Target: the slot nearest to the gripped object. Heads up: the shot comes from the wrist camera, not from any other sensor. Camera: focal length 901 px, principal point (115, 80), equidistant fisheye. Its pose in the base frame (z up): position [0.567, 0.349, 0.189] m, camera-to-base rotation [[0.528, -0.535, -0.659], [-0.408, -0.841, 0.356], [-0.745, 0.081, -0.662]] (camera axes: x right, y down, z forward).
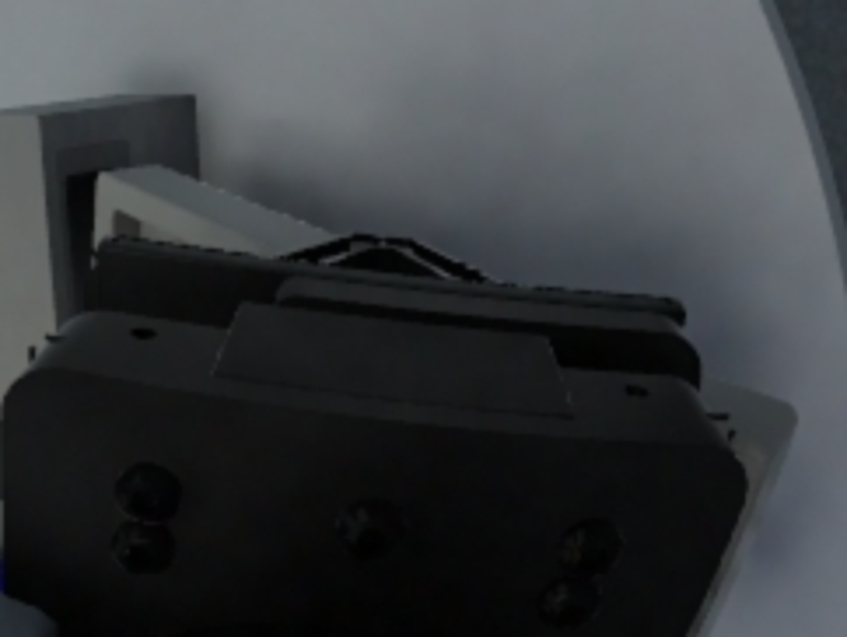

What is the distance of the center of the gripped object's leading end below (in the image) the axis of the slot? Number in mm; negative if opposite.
-2.8

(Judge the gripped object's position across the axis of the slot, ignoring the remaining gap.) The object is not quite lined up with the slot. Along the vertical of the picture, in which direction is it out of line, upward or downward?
Upward

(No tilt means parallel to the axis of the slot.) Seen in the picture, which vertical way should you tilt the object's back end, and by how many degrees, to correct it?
Up, 12°

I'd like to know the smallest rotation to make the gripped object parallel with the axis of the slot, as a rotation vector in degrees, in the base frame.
[4, 6, 10]

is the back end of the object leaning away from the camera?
no

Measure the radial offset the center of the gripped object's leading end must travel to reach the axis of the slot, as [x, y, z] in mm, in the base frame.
[-2.0, -3.2, -1.8]

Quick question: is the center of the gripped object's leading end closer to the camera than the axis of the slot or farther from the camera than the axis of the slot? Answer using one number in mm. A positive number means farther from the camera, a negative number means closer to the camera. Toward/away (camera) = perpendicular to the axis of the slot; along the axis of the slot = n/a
-3.1

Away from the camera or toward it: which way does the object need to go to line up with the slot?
away

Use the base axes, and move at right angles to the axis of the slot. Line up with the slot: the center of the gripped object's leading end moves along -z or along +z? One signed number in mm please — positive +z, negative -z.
-1.8
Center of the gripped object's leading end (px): (119, 274)
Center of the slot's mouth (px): (103, 281)
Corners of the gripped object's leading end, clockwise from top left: (95, 171), (154, 163), (140, 364), (85, 379)
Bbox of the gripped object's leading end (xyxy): [85, 163, 154, 379]
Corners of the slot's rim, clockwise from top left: (64, 176), (123, 164), (138, 375), (82, 397)
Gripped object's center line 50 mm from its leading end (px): (250, 349)
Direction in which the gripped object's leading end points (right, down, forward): [-0.56, -0.17, 0.81]
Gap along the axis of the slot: 8.8 mm
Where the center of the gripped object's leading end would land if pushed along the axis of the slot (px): (97, 269)
